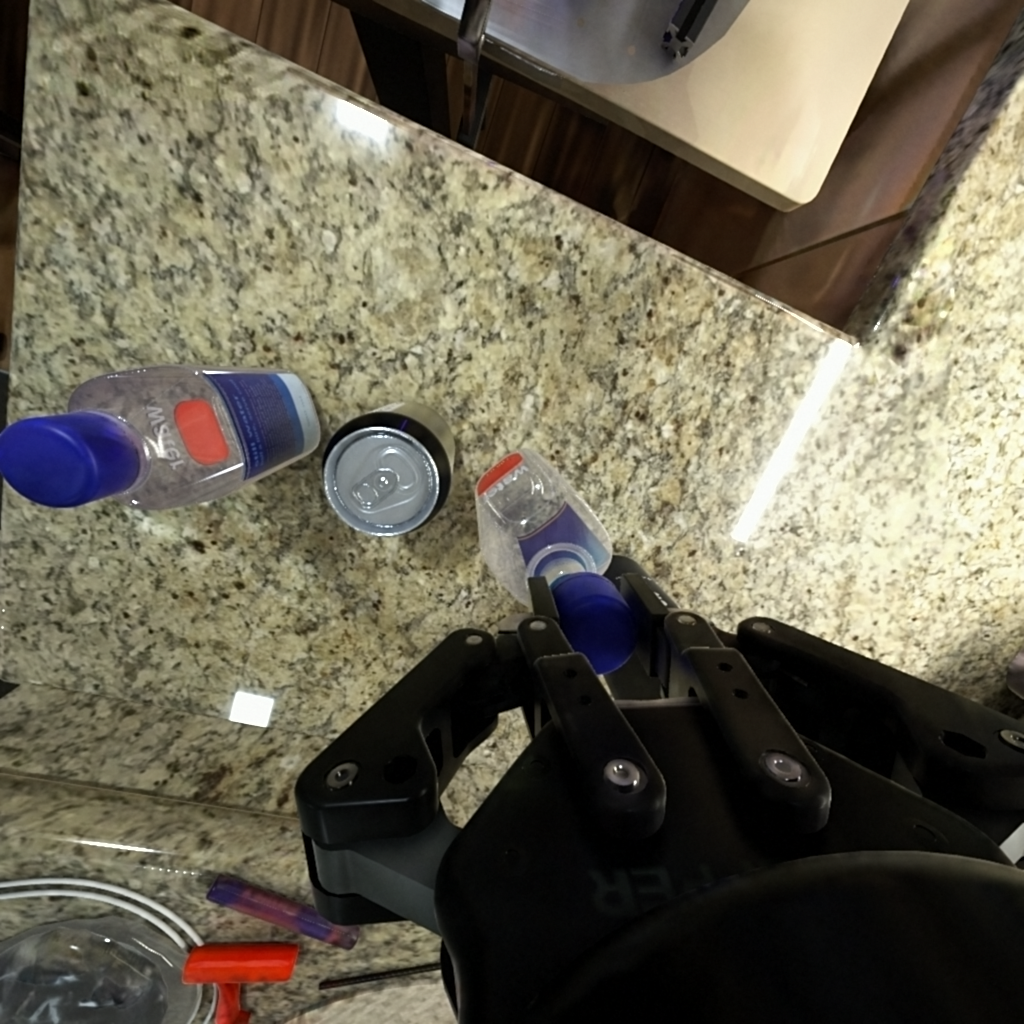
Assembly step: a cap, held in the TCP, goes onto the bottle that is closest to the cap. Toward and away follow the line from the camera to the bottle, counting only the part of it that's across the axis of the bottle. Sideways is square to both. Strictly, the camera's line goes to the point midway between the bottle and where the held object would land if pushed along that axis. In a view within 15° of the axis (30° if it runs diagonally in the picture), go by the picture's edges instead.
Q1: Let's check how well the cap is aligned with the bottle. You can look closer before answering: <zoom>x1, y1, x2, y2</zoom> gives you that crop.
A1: <zoom>490, 530, 630, 670</zoom>
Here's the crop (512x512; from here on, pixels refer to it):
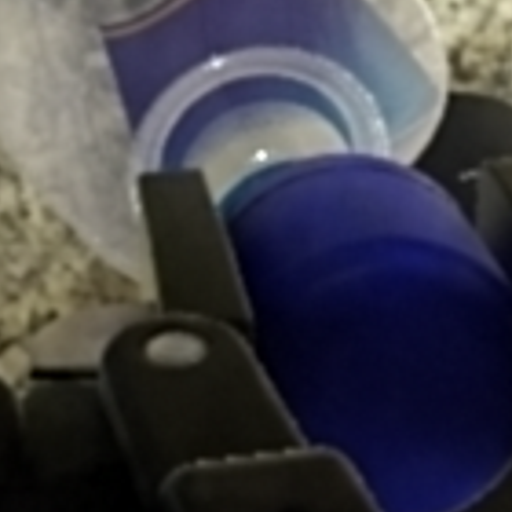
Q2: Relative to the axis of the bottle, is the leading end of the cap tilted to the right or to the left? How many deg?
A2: Right, 1°
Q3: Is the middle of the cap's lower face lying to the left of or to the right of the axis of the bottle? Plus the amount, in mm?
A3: Right, 2.0 mm
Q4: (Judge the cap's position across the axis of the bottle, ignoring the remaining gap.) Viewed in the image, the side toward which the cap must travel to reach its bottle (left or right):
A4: Left
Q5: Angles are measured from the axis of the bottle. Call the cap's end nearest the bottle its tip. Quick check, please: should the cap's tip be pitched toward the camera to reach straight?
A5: Yes
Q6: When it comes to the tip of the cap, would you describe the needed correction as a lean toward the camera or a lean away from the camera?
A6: Toward
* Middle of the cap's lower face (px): (337, 287)
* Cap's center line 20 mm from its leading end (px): (381, 381)
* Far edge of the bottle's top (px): (338, 331)
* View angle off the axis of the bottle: 32°
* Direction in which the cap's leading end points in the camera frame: [-0.05, -0.22, 0.97]
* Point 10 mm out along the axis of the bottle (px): (318, 291)
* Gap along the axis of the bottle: 11.8 mm
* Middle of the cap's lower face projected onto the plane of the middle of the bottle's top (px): (309, 234)
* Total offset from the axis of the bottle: 2.0 mm
